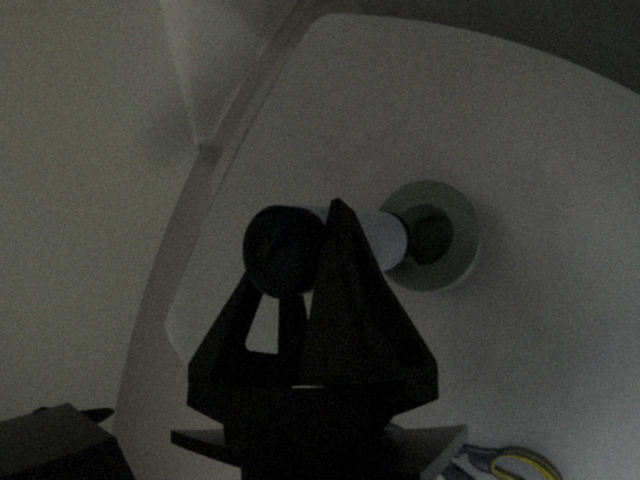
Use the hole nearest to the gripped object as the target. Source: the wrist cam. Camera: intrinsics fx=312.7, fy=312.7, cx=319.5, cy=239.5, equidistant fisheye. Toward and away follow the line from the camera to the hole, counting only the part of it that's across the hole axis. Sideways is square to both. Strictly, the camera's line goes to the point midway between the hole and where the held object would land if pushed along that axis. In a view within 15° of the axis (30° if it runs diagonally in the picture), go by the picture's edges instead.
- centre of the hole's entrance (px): x=422, y=234
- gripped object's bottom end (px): x=384, y=240
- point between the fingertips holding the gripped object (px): x=308, y=219
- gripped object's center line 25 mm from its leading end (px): x=371, y=242
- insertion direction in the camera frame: [0.55, 0.14, 0.83]
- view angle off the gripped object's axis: 20 deg
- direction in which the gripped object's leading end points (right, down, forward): [0.53, -0.04, 0.85]
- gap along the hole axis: 5 mm
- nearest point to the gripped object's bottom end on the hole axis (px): x=421, y=233
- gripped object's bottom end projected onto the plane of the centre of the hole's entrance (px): x=386, y=241

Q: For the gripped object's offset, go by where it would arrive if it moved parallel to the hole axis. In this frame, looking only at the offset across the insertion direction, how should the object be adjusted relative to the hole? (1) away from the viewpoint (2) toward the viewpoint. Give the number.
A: 2

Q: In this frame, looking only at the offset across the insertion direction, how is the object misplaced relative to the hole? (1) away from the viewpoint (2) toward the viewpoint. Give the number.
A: 1

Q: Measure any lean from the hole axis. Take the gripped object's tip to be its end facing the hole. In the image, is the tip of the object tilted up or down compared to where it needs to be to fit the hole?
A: up

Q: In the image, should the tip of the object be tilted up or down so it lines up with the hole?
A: down

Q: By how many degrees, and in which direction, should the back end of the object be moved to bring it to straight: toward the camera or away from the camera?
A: 6°, away from the camera

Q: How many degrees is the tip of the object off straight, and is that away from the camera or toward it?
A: 6°, away from the camera
